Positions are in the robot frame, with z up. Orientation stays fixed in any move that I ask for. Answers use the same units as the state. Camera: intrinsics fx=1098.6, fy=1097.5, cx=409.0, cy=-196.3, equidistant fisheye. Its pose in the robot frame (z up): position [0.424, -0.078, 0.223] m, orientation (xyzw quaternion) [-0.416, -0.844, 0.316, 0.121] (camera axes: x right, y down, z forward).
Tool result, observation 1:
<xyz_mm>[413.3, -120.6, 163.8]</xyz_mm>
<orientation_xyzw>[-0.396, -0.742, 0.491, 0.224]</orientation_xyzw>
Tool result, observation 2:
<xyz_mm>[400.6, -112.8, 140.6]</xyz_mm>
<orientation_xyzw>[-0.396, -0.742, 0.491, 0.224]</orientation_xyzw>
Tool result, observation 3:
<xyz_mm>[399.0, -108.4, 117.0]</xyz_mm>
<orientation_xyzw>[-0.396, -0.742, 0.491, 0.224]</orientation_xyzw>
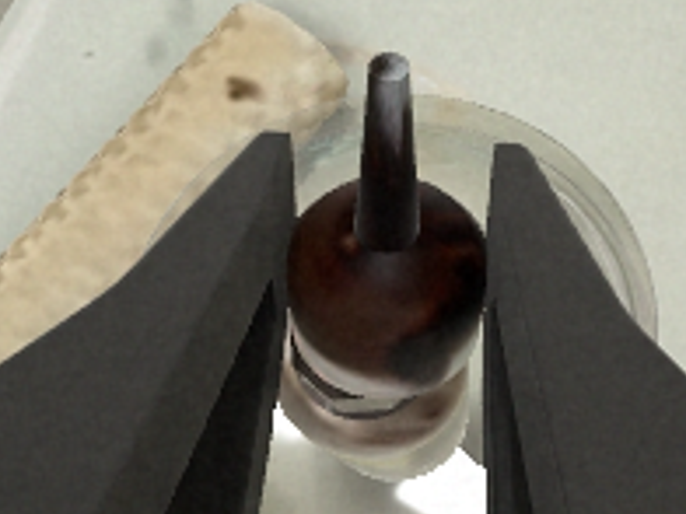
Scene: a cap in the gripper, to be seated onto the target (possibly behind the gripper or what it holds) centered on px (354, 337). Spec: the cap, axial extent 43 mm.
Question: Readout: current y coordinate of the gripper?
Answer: -108.4
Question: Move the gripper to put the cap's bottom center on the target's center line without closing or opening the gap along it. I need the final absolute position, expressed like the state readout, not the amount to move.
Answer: [401.8, -111.4, 117.0]
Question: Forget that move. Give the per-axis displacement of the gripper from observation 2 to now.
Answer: [-1.6, 4.4, -23.6]
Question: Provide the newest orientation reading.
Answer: [-0.396, -0.742, 0.491, 0.224]
